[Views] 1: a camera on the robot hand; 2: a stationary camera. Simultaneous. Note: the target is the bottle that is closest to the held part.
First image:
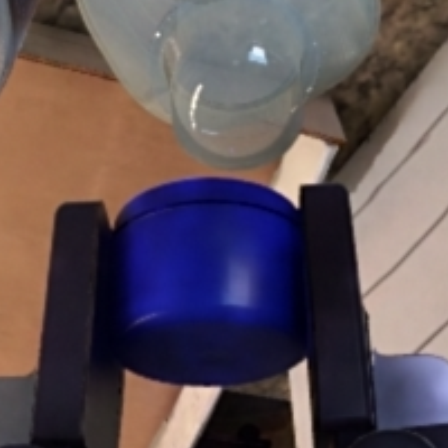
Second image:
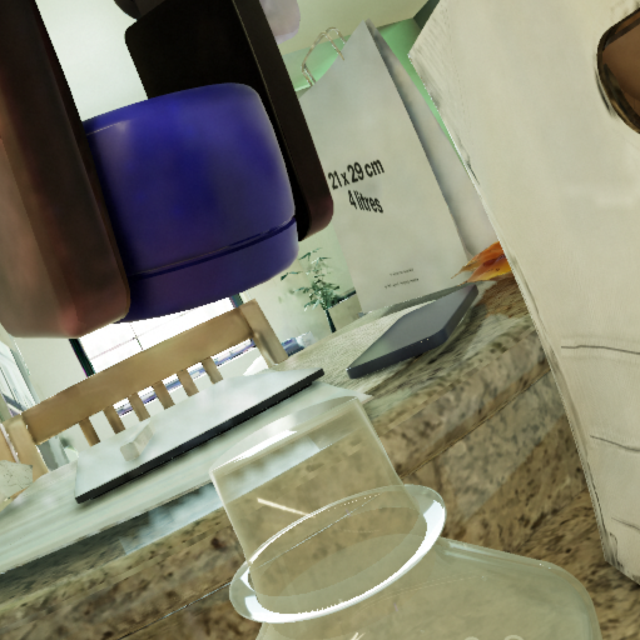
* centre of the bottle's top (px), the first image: [238, 118]
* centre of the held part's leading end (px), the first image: [208, 225]
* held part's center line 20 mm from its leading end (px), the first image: [210, 346]
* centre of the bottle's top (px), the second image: [282, 434]
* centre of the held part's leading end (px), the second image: [188, 283]
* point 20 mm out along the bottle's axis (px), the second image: [217, 303]
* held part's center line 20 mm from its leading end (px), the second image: [141, 128]
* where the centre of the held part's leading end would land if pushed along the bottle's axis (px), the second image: [272, 451]
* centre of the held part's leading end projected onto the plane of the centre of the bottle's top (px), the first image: [207, 139]

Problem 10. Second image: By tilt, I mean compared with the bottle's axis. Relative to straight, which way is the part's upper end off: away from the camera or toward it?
Its upper end is off toward the camera.

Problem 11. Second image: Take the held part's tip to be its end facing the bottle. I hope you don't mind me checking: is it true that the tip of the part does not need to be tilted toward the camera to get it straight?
No

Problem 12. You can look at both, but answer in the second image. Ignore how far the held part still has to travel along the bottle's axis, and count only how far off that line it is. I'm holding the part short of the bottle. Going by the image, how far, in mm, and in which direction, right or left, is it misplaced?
2.1 mm, left

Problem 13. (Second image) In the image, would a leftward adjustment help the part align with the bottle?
No

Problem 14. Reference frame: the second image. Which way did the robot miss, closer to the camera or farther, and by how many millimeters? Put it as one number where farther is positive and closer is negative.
-6.4 mm

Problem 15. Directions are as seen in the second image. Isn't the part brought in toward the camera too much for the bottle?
Yes

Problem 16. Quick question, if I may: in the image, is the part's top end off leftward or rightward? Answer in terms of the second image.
It is off 11° rightward.
